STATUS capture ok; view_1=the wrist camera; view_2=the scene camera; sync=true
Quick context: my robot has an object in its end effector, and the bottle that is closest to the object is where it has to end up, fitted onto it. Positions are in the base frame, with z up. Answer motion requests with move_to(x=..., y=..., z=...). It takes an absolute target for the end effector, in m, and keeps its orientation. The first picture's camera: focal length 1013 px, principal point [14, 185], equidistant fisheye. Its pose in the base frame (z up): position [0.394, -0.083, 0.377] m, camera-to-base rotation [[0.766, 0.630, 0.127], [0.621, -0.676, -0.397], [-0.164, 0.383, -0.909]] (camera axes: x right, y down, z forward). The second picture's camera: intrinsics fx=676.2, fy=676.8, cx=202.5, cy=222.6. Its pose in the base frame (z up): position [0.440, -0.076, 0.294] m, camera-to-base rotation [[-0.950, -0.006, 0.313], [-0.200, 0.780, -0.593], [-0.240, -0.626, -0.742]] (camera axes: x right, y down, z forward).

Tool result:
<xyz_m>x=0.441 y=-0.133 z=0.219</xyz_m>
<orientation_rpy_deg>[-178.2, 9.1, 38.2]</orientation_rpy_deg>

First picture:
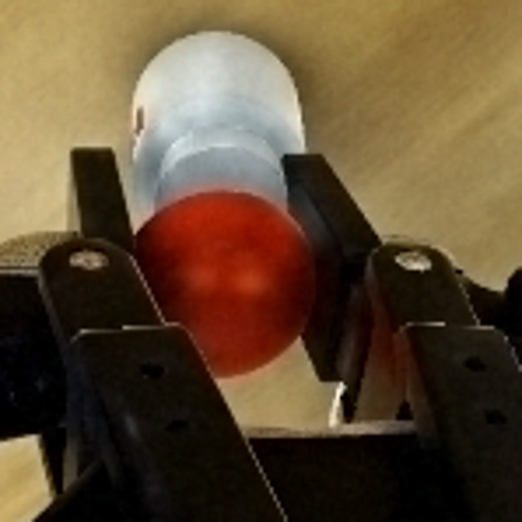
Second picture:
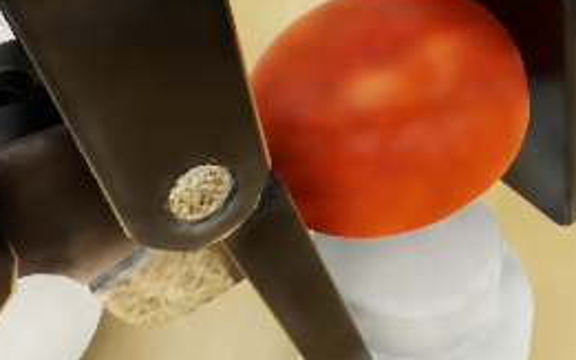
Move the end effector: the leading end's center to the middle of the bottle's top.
move_to(x=0.439, y=-0.128, z=0.205)
